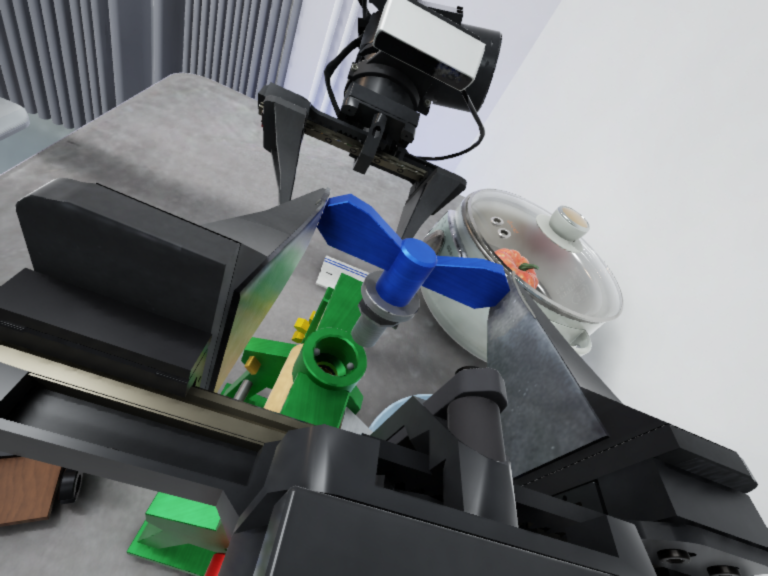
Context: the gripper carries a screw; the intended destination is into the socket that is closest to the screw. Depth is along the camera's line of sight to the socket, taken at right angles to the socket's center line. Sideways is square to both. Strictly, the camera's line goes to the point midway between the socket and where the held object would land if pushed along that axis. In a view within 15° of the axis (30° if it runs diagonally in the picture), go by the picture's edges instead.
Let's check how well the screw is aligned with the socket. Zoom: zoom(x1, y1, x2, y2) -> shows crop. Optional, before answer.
zoom(270, 230, 440, 400)
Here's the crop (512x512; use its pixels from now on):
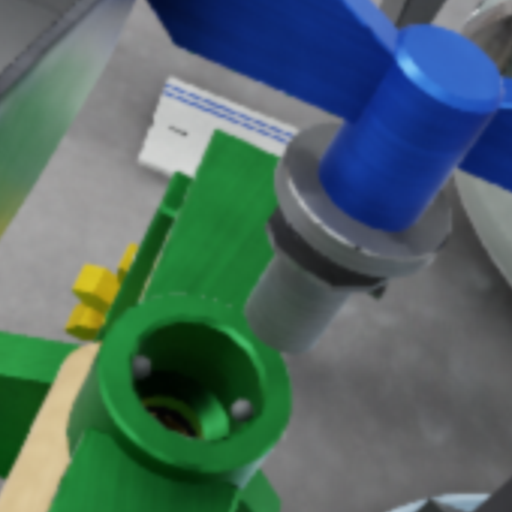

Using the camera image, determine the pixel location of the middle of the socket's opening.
(199, 375)

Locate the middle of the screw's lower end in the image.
(279, 325)

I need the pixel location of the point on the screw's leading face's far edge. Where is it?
(294, 301)

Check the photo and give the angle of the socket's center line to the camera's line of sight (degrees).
36.3°

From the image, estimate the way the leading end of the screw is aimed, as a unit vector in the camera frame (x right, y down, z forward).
[-0.42, 0.67, 0.61]

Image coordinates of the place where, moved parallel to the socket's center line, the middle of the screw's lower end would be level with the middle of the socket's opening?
(253, 364)

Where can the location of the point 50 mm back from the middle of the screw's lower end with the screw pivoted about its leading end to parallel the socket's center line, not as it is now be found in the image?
(437, 90)

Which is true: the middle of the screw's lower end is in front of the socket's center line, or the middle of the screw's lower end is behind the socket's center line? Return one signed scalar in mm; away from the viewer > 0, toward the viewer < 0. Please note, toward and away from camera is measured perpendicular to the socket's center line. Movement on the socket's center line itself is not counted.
7

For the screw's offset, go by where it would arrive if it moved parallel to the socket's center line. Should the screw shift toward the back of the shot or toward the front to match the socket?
Toward the front

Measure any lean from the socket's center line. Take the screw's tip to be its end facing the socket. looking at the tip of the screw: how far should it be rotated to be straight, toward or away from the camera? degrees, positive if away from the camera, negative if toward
+3.8°

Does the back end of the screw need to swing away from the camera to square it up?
No

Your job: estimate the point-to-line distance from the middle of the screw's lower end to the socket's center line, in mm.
9 mm
